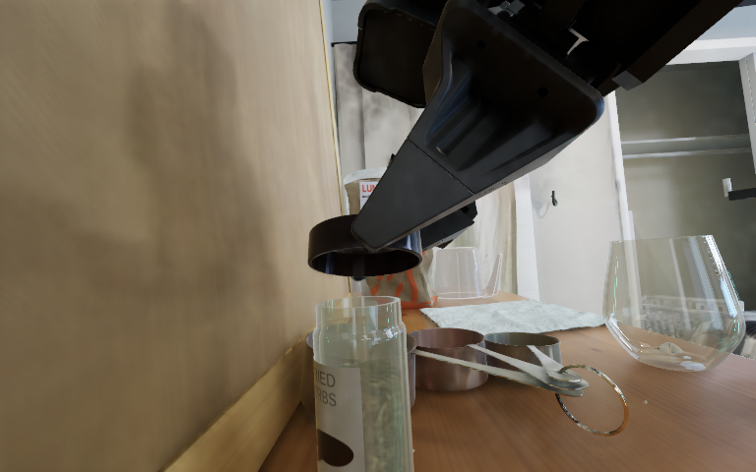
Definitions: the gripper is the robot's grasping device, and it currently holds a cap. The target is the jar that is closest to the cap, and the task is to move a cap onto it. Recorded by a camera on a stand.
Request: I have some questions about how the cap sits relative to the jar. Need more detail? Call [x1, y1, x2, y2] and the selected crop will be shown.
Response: [250, 170, 490, 410]
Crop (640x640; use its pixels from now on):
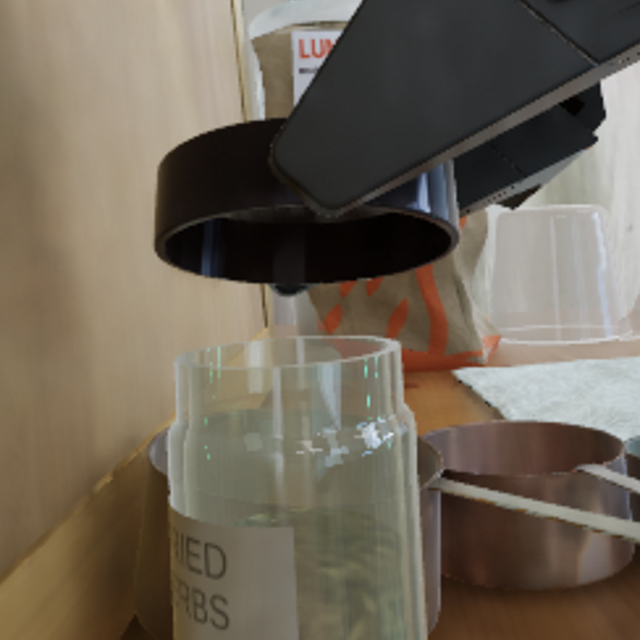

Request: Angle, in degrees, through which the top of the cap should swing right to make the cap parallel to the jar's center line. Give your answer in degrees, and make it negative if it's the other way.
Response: -2

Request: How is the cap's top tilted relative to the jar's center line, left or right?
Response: right

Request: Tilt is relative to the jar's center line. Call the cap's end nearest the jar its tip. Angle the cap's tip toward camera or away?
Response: away

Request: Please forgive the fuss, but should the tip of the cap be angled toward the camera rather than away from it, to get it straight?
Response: No

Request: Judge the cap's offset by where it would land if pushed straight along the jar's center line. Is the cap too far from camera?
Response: No

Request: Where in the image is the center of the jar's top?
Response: [288, 350]

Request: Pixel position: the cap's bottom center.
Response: [308, 251]

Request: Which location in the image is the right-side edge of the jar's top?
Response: [400, 343]

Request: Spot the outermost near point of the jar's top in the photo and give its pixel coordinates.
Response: [287, 367]

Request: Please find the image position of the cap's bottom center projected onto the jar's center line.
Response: [283, 250]

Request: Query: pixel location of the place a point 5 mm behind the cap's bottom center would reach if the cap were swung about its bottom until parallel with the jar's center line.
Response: [306, 216]

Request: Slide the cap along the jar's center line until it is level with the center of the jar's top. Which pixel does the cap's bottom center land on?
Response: [314, 368]
